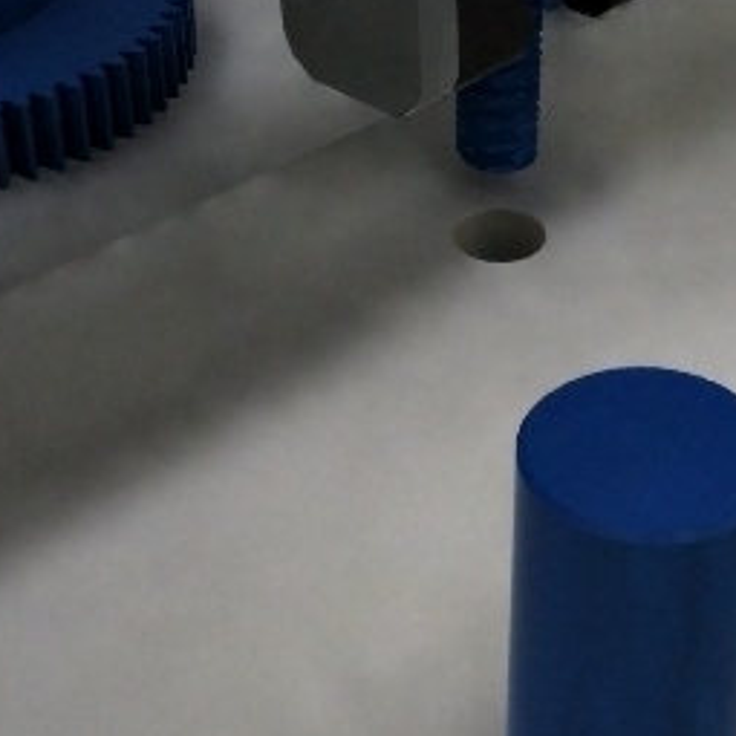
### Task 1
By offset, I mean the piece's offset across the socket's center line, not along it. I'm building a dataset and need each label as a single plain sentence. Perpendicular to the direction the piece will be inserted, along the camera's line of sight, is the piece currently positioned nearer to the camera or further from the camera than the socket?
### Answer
It is positioned further from the camera.
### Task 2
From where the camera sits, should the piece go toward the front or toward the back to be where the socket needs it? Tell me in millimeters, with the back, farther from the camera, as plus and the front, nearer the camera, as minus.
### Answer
-10 mm
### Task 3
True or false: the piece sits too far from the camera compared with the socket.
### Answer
True
